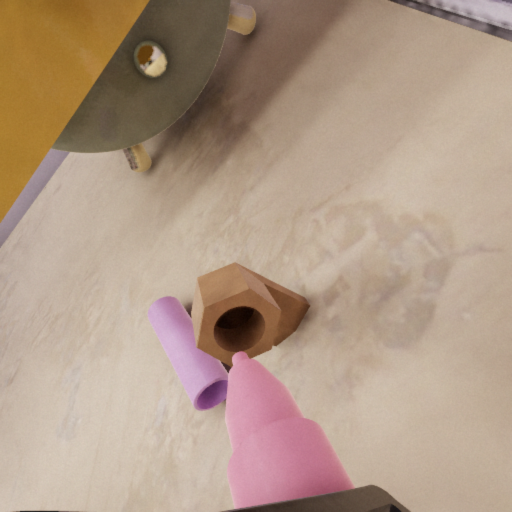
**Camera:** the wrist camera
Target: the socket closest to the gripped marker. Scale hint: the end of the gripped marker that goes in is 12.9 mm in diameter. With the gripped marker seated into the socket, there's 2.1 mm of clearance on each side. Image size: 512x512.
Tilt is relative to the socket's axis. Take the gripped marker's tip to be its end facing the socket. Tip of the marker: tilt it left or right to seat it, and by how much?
Right by 1.8°
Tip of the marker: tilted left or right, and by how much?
Left by 1.8°
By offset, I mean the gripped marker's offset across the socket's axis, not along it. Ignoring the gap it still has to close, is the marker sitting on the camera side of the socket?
Yes
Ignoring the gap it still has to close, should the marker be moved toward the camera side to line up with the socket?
No
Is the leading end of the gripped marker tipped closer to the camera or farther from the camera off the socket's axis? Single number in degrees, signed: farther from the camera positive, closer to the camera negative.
-1.5
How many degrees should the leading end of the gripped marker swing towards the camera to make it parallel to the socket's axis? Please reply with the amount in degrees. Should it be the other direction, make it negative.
-1.5
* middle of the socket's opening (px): (239,329)
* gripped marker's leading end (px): (238,355)
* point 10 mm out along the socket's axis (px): (247,348)
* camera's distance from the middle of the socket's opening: 11.0 cm
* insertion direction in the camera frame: [-0.26, -0.35, 0.90]
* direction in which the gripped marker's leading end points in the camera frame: [-0.29, -0.36, 0.89]
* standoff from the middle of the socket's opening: 16.7 mm
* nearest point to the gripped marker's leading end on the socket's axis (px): (252,362)
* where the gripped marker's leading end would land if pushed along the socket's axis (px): (228,323)
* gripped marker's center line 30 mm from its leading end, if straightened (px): (271,453)
